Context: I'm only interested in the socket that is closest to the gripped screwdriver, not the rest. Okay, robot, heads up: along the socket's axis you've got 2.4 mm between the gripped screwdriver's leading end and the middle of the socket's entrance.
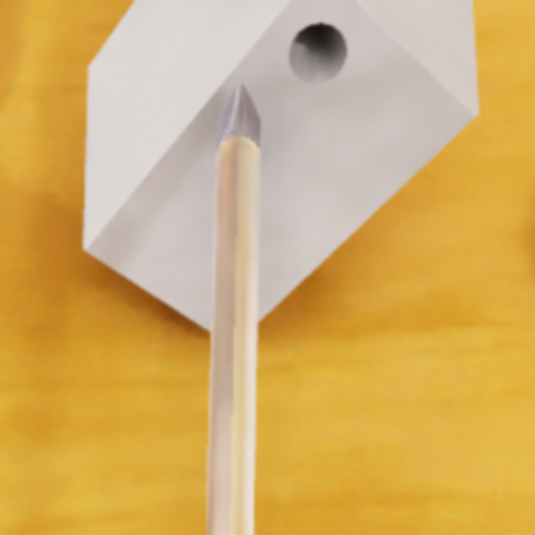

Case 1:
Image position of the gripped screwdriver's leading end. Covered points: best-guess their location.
(240, 85)
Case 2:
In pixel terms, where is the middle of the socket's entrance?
(317, 54)
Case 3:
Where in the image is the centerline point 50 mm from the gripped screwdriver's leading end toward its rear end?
(230, 472)
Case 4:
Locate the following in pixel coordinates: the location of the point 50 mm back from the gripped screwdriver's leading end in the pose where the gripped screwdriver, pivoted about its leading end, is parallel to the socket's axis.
(241, 470)
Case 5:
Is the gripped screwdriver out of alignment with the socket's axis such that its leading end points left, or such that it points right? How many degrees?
Right, 1°
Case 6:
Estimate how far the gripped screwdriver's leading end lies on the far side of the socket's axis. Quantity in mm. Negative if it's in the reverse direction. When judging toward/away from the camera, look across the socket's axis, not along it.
0.9
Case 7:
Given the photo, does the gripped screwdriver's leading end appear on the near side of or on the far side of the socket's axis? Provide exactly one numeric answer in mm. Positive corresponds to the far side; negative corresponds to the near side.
0.9
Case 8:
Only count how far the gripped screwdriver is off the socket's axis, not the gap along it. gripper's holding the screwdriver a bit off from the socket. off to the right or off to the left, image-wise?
to the left
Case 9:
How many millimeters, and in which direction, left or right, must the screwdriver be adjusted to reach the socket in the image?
8.9 mm, right
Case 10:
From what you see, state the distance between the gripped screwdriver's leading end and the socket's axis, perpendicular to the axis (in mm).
8.9 mm
